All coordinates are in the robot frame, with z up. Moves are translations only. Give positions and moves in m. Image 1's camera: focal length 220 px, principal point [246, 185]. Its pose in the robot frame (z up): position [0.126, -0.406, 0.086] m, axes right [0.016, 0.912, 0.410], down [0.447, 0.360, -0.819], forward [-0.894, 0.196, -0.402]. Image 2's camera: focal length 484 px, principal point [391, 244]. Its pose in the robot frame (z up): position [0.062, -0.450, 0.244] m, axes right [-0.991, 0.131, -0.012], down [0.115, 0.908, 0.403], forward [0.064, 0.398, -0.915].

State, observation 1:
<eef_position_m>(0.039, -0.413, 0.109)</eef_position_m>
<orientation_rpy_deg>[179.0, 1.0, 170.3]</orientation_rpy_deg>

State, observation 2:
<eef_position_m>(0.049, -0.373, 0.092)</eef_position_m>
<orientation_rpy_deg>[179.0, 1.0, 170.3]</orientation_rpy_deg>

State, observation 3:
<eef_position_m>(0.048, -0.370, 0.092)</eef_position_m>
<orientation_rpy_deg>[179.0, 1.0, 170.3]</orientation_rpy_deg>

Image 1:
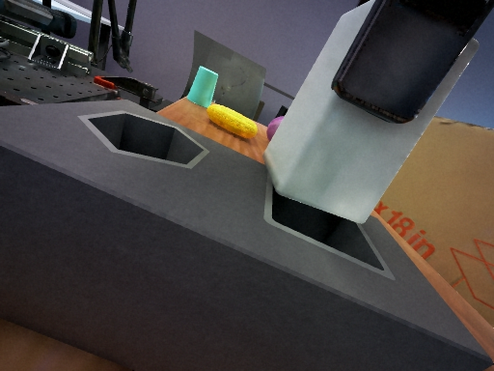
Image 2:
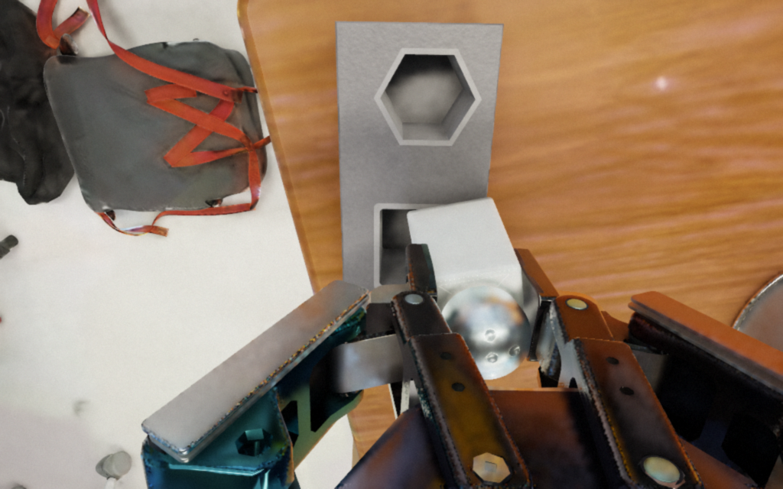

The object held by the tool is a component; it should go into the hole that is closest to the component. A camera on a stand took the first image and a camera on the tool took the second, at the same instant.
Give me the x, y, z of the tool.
(0.048, -0.370, 0.092)
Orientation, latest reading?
[179.0, 1.0, 170.3]
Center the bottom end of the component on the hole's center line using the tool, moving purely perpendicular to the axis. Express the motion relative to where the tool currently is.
(0.014, 0.002, 0.000)
